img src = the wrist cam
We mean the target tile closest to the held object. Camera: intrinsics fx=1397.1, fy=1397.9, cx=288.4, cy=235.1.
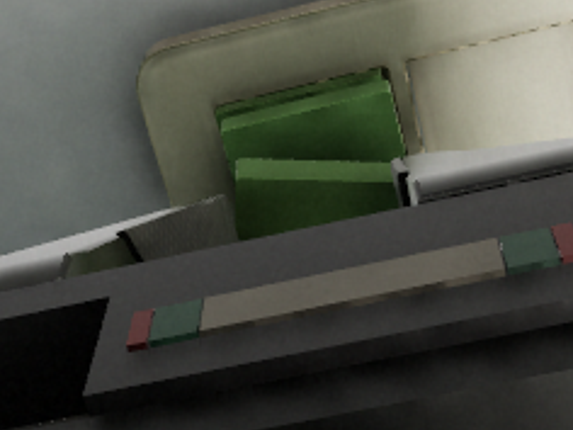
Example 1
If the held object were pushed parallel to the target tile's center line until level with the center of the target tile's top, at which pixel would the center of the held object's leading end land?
(322,209)
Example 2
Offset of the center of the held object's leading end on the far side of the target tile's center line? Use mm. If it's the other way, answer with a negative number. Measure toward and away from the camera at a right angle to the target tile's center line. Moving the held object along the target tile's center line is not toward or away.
3.1
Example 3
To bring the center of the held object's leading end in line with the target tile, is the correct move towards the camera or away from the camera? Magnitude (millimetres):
Towards, 3.1 mm
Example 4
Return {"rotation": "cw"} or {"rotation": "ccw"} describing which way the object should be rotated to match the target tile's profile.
{"rotation": "ccw"}
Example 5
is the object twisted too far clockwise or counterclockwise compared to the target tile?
clockwise
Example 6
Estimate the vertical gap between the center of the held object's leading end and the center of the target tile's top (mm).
9.7 mm
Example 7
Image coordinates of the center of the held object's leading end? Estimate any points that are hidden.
(323,237)
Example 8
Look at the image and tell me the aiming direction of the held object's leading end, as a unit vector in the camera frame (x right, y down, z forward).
[-0.01, -0.54, 0.84]
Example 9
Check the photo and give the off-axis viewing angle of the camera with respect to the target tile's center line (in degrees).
23°
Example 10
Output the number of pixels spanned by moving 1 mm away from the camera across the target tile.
6.3
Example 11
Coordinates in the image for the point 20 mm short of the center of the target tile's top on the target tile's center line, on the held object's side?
(328,248)
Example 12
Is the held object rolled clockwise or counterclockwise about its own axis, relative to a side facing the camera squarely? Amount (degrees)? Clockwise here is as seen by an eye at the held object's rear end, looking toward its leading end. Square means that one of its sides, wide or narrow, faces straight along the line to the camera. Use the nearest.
Clockwise, 5°
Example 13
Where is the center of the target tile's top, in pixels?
(325,189)
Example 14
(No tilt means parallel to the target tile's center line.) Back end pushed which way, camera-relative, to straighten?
Toward the camera.
